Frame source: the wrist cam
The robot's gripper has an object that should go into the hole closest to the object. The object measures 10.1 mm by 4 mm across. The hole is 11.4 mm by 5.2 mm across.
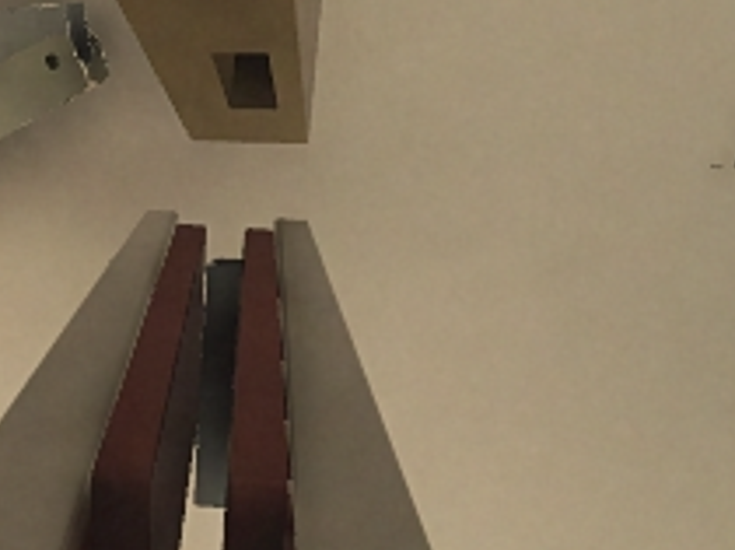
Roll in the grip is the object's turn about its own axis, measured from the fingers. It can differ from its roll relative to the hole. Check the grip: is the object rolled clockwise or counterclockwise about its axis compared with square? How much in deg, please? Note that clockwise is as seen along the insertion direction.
0°
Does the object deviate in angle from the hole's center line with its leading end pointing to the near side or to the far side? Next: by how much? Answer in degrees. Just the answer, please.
16° to the near side
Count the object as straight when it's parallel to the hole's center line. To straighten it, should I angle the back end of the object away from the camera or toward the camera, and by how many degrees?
Toward the camera, 16 degrees
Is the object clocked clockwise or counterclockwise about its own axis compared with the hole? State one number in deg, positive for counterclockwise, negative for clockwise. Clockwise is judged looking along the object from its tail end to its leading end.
-9
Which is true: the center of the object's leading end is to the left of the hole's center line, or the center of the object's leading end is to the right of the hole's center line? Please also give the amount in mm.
0 mm
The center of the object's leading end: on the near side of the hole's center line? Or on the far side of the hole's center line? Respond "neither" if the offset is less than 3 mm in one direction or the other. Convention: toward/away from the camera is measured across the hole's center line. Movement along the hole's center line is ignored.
Far side
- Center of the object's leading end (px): (228, 261)
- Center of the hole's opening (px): (247, 83)
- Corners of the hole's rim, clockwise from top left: (210, 53), (268, 53), (278, 110), (230, 109)
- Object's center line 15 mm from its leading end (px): (219, 398)
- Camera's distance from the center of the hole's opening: 7.2 cm
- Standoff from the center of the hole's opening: 17 mm
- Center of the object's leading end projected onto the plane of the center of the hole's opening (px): (243, 102)
